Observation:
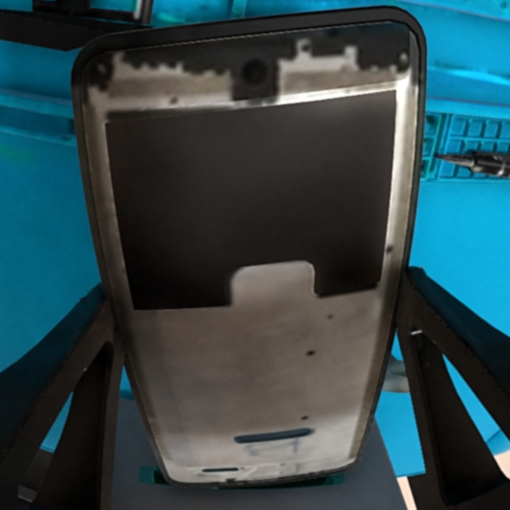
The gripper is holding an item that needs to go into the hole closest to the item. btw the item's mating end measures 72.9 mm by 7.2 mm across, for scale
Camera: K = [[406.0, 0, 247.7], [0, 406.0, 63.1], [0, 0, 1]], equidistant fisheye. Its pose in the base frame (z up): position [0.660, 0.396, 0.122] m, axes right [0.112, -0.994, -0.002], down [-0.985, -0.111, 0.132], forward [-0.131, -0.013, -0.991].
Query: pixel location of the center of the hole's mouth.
(244, 481)

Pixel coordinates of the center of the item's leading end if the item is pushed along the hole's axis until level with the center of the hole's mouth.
(259, 486)

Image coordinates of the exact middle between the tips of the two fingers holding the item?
(259, 299)

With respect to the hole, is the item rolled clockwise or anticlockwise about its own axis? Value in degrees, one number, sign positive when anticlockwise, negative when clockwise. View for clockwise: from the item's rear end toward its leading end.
2

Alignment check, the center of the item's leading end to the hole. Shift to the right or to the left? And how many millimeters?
Left, 6.7 mm

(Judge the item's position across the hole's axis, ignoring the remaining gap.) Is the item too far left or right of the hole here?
right

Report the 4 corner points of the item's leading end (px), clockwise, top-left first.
(179, 474), (343, 459), (347, 472), (179, 488)

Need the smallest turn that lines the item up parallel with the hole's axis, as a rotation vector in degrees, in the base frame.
[0, -1, -9]

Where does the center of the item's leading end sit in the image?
(263, 478)

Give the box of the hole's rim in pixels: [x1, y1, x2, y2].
[150, 467, 334, 483]

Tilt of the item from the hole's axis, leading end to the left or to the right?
Right

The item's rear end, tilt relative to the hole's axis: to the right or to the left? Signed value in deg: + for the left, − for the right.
9

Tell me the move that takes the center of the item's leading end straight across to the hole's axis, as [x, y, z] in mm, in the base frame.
[0.0, 6.3, -2.3]

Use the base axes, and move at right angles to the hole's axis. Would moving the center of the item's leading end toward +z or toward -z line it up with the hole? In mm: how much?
-z, 2.3 mm

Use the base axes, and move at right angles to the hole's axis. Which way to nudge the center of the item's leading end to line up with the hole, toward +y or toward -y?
+y

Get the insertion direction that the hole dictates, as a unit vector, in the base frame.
[-1.00, 0.00, 0.00]
